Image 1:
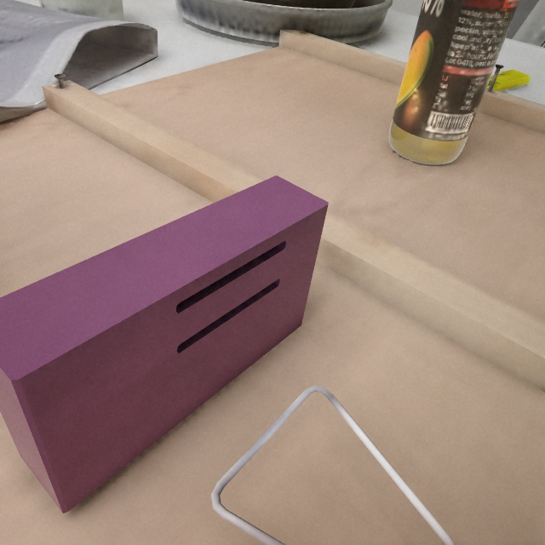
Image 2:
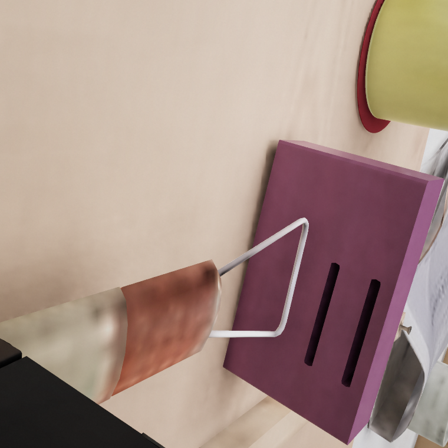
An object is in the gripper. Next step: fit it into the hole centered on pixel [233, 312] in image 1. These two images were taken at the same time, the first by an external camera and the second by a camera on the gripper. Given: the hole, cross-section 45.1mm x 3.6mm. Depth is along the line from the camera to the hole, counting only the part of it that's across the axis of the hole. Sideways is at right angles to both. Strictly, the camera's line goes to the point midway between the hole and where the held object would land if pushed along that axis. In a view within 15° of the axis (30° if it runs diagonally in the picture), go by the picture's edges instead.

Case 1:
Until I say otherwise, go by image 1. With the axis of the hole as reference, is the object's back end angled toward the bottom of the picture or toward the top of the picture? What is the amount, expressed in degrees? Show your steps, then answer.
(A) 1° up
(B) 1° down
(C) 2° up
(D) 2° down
Leading end at (264, 431)
30 mm back along its center line: (367, 515)
If it were straight, that would be at (365, 519)
The difference has a component of 3.9 px toward the top of the picture
At about 4.7 px/mm, that's 3.9 / 4.7 = 0.8 mm
Its back end leans asin(0.8 / 30) = 2° that way, so its leading end points toward the bottom of the picture
=> C
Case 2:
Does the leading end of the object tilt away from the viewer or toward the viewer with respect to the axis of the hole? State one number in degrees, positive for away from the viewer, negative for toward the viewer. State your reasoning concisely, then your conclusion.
If it were straight, the object would be seen about 74° from end-on
It's seen about 76° from end-on
Its back end leans 76 - 74 = 2° away from the viewer, so its leading end points toward the viewer
=> -2
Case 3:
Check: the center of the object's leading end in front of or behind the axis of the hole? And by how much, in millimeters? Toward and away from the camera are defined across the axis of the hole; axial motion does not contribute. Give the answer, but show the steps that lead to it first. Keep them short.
Image 1: leading end at (264, 431), hole at (233, 312)
Image 2: leading end at (295, 275), hole at (321, 315)
Let g be the gap along the axis, d the offset away from image 1's camera, and s the offset downward in image 1
s ≈ 20.0 mm
In image 1 it looks 24.0 mm out along the axis: 0.88 g + 0.47 d - 0.04 s = 24.0
In image 2 it looks 0.4 mm out along the axis: 0.47 g + 0.83 d - 0.29 s = 0.4
Solving: g = 34.7 mm, d = -12.2 mm
=> 12.2 mm in front
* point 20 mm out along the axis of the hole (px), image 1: (281, 348)
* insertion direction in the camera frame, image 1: [-0.75, -0.49, 0.45]
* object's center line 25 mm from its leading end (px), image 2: (256, 292)
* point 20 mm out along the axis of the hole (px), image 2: (299, 327)
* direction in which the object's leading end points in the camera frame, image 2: [0.67, -0.05, 0.74]
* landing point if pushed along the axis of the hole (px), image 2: (335, 260)
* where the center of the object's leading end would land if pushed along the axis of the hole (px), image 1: (174, 353)
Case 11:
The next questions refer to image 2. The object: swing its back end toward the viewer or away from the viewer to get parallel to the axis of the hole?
toward
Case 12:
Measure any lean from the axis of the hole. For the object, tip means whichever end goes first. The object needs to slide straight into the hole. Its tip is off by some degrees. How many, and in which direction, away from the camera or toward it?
3 degrees, toward the camera.
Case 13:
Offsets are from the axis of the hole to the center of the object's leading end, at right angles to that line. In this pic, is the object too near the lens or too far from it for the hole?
Too near
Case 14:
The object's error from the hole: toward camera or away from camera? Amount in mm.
Toward camera, 16.7 mm.
